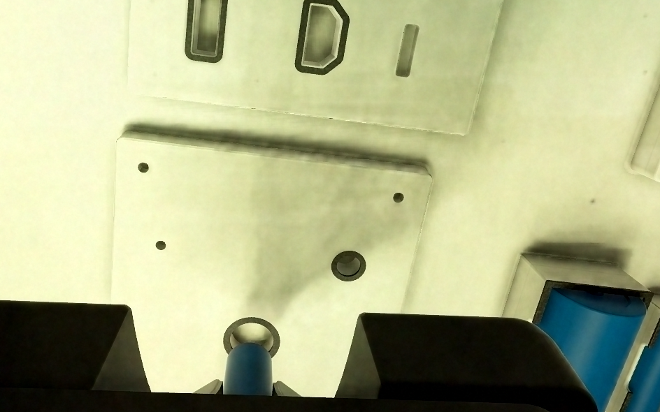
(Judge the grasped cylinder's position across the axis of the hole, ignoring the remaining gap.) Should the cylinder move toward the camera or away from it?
away
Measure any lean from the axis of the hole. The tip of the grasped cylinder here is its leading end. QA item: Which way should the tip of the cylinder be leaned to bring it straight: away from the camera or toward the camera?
The tip should be leaned 8° toward the camera.
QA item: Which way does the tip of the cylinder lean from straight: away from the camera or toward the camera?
The tip leans 8° away from the camera.
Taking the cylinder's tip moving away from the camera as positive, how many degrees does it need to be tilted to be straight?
-8°
